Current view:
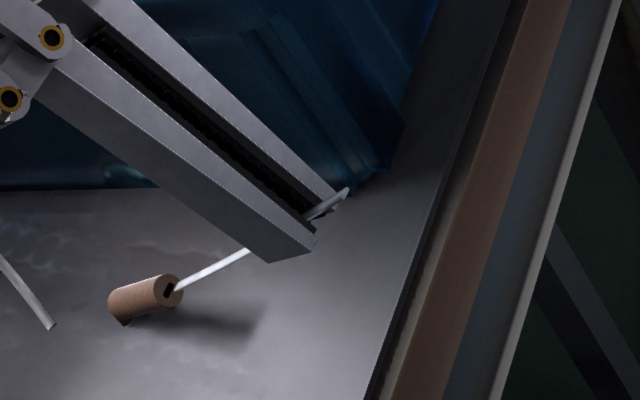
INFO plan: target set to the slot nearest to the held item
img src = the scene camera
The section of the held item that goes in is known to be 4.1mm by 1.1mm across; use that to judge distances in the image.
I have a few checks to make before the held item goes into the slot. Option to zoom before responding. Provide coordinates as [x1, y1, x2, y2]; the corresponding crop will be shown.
[150, 220, 250, 320]
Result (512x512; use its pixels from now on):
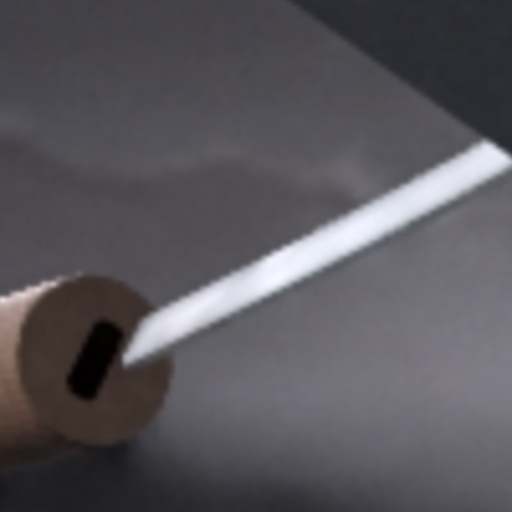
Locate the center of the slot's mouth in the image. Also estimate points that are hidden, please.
(95, 359)
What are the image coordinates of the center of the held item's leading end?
(139, 343)
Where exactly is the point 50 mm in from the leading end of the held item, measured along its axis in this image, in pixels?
(446, 171)
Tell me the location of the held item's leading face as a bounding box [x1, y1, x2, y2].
[121, 317, 158, 371]
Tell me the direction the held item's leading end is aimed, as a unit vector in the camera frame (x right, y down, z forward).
[-0.41, 0.23, 0.88]
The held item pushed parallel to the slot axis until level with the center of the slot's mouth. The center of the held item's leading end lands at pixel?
(121, 349)
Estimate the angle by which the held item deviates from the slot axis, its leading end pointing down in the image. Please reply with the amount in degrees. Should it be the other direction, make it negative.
+4.9
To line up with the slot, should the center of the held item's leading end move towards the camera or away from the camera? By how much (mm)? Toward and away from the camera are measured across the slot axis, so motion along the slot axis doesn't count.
towards, 2 mm
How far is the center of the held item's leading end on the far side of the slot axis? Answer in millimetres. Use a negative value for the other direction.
+2
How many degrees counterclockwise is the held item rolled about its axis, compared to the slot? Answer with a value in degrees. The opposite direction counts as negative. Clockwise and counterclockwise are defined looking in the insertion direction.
-1.2
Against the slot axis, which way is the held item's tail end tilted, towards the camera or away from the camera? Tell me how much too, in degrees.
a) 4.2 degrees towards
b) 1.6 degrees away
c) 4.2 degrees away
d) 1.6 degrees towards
a
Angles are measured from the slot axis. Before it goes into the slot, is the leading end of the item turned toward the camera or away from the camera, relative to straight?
away
